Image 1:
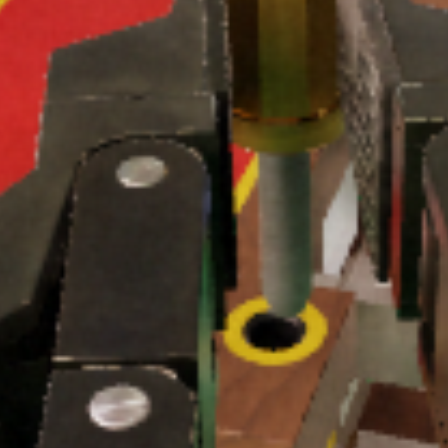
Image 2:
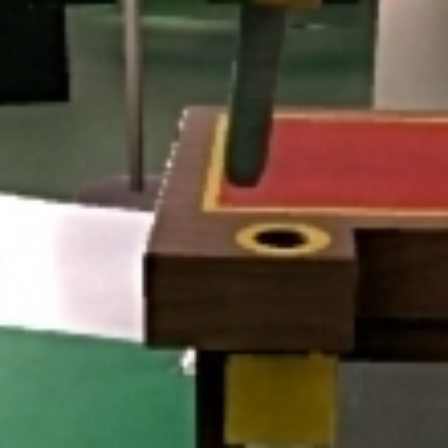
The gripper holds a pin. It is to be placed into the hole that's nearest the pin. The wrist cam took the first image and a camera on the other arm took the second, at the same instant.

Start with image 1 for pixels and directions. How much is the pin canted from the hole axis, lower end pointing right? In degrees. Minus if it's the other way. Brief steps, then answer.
Lower end at (287, 310)
30 mm back along its center line: (281, 77)
If it were straight, that would be at (279, 92)
The difference has a component of 3.2 px right
At about 9.21 px/mm, that's 3.2 / 9.21 = 0.3 mm
Its tail end leans asin(0.3 / 30) = 1° that way, so its lower end points left
So: -1

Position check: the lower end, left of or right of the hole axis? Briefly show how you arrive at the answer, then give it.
Lower end at (287, 310), hole at (274, 329)
Gap along the axis ≈ 8.6 mm
Pushed straight in, it lands at (289, 364)
Its miss has a component of 13.8 px right
Scale that way ≈ 8.1 px/mm
Offset = 13.8 / 8.1 = 1.7 mm
So: Right

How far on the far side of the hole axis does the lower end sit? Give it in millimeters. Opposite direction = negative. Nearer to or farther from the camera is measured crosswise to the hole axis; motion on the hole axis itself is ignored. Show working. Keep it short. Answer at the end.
Image 1: lower end at (287, 310), hole at (274, 329)
Image 2: lower end at (241, 185), hole at (283, 238)
Let g be the gap along the axis, d the offset away from image 1's camera, and s the offset to the right in image 1
s ≈ 1.7 mm
In image 1 it looks 2.2 mm out along the axis: 0.76 g + 0.65 d = 2.2
In image 2 it looks -5.8 mm across the axis (right is positive): 0.95 d + 0.32 s = -5.8
Solving: g = 8.6 mm, d = -6.7 mm
So: -6.7

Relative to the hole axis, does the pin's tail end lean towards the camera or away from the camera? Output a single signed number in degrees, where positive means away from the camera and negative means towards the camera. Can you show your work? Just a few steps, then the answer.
If it were straight, the pin would be seen about 50° from end-on
It's seen about 57° from end-on
Its tail end leans 57 - 50 = 7° away from the camera, so its lower end points towards the camera
So: +7
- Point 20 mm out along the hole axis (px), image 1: (268, 198)
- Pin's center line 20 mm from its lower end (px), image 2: (261, 31)
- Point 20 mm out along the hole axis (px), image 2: (287, 93)
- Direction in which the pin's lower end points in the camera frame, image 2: [-0.12, 0.89, 0.43]
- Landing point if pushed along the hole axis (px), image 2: (240, 246)

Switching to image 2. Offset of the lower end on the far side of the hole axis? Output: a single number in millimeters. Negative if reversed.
-3.7

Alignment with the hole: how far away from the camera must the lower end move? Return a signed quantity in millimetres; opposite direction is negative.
+3.7

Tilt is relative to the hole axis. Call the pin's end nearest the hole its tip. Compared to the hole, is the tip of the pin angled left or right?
Left.

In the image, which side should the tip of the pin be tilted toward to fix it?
Right
